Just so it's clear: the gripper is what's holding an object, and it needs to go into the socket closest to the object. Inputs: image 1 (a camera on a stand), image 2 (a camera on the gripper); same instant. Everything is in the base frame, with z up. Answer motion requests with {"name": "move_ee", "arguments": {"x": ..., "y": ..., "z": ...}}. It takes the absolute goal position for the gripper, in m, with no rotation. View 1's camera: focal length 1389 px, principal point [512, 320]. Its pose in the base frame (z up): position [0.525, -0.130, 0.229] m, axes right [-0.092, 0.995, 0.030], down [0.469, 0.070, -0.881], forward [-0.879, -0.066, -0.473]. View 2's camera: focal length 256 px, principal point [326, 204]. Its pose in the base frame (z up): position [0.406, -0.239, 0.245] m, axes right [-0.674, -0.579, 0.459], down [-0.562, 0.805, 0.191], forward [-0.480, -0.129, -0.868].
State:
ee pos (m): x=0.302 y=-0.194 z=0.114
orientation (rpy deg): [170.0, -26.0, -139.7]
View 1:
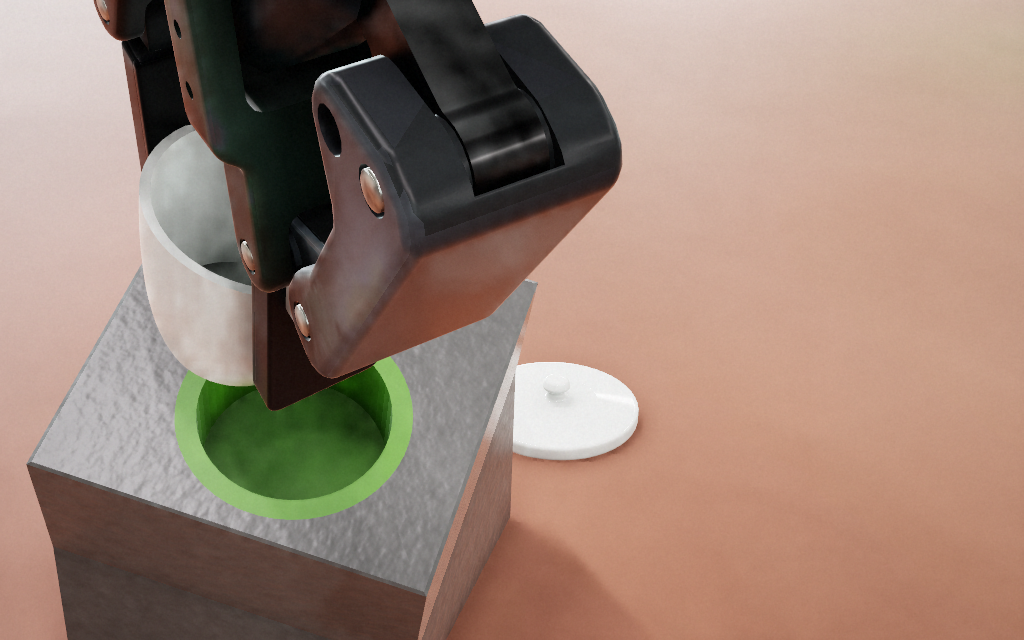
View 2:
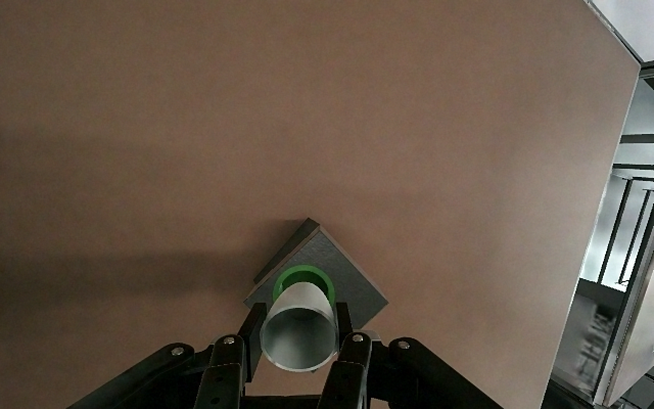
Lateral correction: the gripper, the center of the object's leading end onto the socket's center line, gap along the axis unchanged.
{"name": "move_ee", "arguments": {"x": 0.297, "y": -0.183, "z": 0.115}}
